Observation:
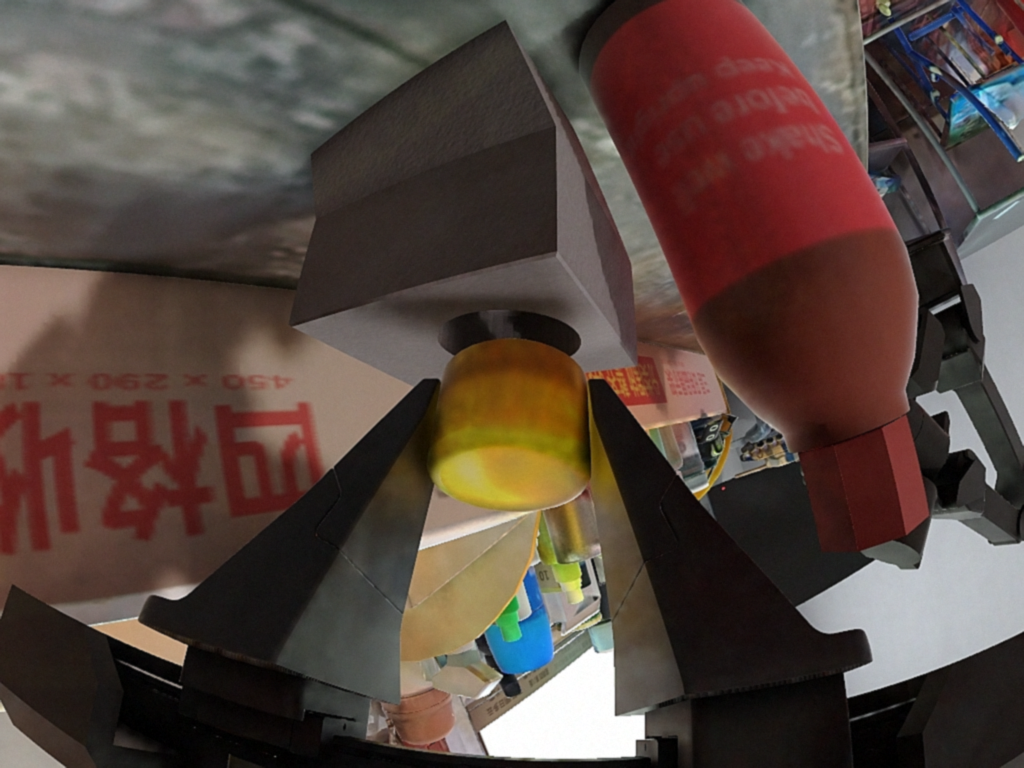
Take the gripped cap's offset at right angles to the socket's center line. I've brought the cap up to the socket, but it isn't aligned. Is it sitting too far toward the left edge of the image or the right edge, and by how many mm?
The right edge, 1.9 mm
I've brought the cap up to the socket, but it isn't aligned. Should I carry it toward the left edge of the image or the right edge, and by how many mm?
The left edge, 1.9 mm
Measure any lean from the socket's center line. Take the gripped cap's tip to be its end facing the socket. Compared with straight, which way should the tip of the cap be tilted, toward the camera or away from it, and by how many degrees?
Toward the camera, 20°
